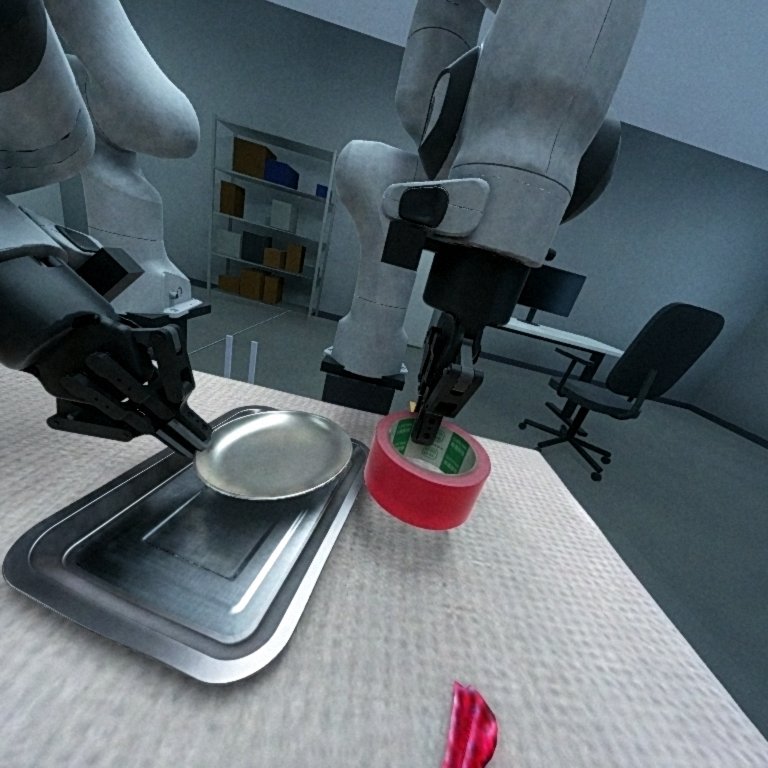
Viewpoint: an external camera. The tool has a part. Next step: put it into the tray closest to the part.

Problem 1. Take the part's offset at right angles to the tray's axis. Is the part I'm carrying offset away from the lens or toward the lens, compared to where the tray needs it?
It's offset away from the lens.

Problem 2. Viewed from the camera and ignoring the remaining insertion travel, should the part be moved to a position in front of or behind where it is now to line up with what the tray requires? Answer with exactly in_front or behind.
in_front

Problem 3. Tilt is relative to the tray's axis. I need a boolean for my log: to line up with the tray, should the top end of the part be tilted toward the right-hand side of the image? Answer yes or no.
yes

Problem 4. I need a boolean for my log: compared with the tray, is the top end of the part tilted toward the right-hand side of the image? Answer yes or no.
no
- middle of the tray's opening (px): (249, 485)
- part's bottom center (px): (279, 456)
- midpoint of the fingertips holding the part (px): (197, 442)
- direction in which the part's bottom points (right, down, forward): [-0.12, 0.92, 0.38]
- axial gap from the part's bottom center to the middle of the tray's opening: 0.020 m
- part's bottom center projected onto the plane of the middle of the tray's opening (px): (276, 472)
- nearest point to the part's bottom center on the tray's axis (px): (251, 467)
